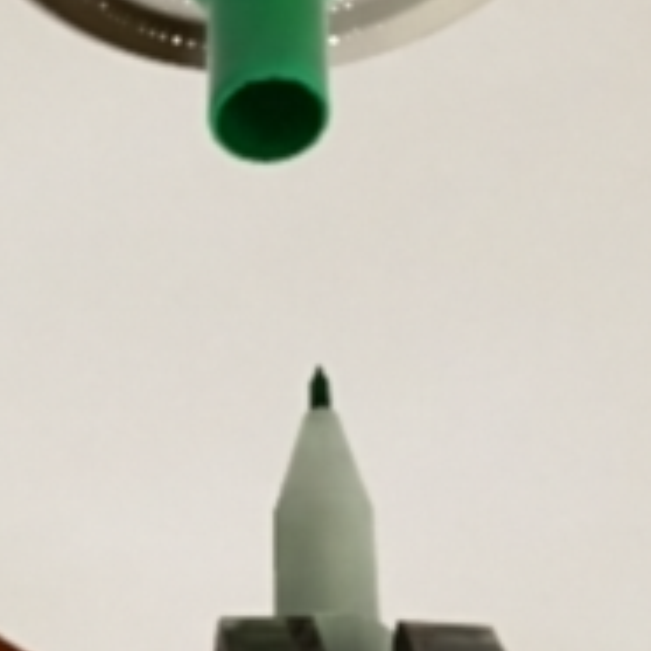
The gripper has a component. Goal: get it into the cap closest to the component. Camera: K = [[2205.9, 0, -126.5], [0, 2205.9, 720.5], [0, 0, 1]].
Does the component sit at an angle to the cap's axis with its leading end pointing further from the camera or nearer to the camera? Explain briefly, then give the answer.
If it were straight, the component would be seen about 48° from end-on
It's seen about 62° from end-on
Its back end leans 62 - 48 = 14° further from the camera, so its leading end points nearer to the camera
Answer: Nearer

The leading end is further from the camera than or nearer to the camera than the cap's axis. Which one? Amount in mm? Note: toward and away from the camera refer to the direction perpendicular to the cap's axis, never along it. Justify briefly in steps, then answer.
Leading end at [318, 362], cap at [269, 120]
Gap along the axis ≈ 24.1 mm
Pushed straight in, it lands at [311, 162]
Its miss has a component of 45.6 px further from the camera
Scale that way ≈ 8.54 px/mm
Offset = 45.6 / 8.54 = 5.3 mm
Answer: Further, 5.3 mm

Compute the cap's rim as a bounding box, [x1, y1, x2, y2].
[216, 78, 322, 160]

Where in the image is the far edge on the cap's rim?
[270, 160]

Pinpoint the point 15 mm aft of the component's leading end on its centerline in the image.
[324, 524]

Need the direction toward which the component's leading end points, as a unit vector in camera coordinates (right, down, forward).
[0.03, -0.95, 0.32]

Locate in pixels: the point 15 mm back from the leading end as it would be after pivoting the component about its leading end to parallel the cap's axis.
[323, 500]

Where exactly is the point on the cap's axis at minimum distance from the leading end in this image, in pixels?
[273, 320]
